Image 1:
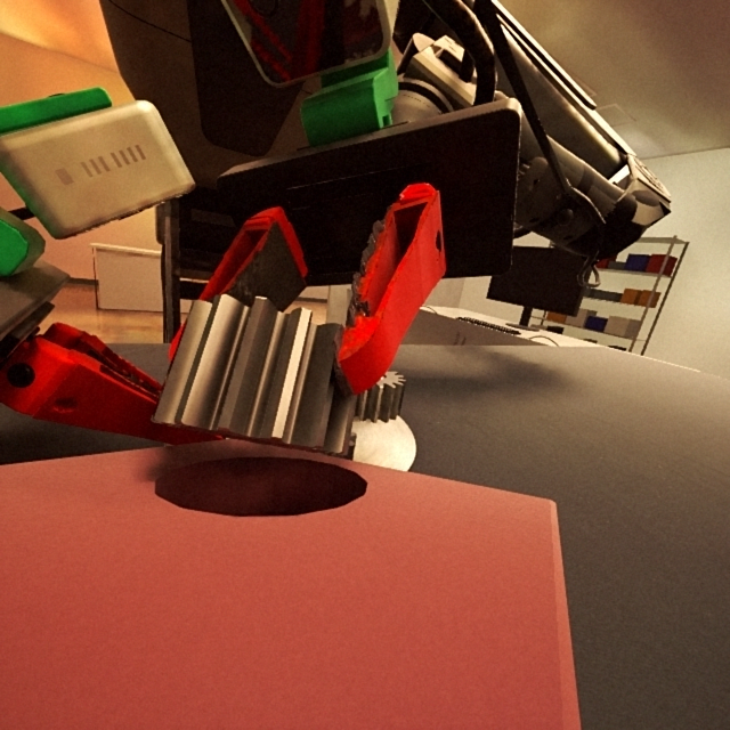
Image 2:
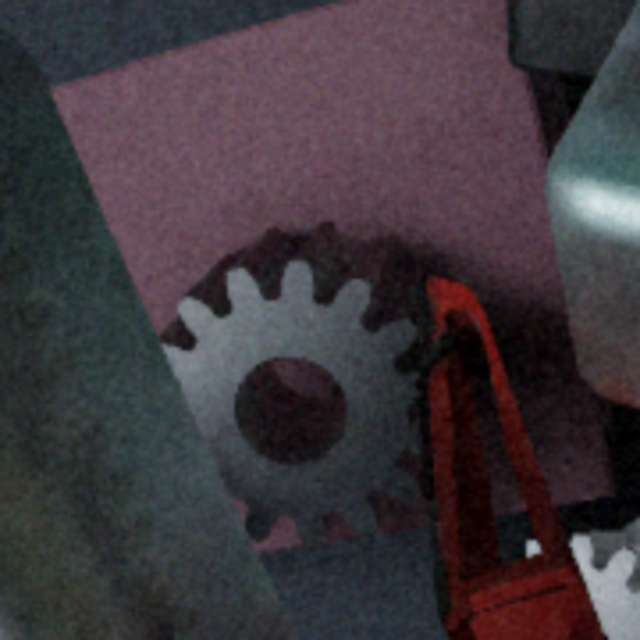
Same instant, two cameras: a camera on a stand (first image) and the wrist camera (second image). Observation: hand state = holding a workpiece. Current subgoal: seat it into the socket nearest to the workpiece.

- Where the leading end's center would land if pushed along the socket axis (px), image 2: (330, 349)
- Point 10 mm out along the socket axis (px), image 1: (273, 432)
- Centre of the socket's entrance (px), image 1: (269, 478)
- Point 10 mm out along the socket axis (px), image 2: (291, 366)
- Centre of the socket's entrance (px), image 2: (307, 361)
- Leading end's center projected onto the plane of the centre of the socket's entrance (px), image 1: (251, 475)
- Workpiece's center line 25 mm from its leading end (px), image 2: (291, 411)
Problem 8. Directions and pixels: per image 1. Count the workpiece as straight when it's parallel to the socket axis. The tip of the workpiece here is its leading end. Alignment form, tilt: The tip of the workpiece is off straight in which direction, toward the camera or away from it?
The tip is off straight by 12° toward the camera.
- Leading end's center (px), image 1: (255, 440)
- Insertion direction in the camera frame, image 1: [-0.08, 0.99, -0.07]
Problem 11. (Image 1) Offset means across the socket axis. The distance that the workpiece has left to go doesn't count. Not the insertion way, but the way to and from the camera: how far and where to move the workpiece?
2 mm closer to the camera
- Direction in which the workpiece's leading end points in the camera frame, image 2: [0.19, -0.29, 0.94]
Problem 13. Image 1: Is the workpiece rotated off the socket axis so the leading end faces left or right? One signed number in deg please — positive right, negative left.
-8
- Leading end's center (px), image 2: (319, 353)
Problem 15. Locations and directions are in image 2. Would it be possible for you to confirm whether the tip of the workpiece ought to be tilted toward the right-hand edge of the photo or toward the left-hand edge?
It ought to be tilted toward the right-hand edge.
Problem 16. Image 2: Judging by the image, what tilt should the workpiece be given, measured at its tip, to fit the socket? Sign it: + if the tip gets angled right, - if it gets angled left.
5°
